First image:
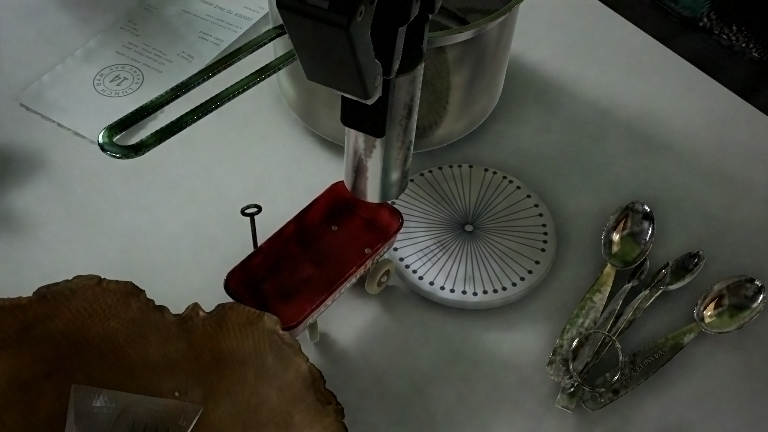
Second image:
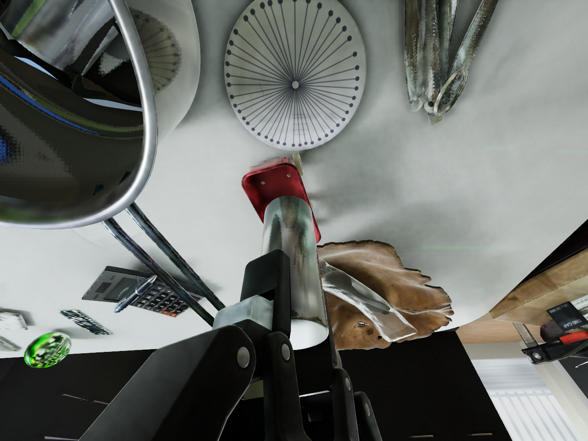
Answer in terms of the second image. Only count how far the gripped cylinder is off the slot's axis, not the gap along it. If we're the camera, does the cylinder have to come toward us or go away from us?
away from us
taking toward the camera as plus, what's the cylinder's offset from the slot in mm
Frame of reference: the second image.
+33.4 mm
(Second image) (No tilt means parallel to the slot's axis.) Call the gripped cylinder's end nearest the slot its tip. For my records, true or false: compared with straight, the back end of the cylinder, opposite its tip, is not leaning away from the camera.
True
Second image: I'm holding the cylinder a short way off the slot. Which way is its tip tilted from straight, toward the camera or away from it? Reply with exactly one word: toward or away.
away
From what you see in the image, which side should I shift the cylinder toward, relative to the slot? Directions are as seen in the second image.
The left
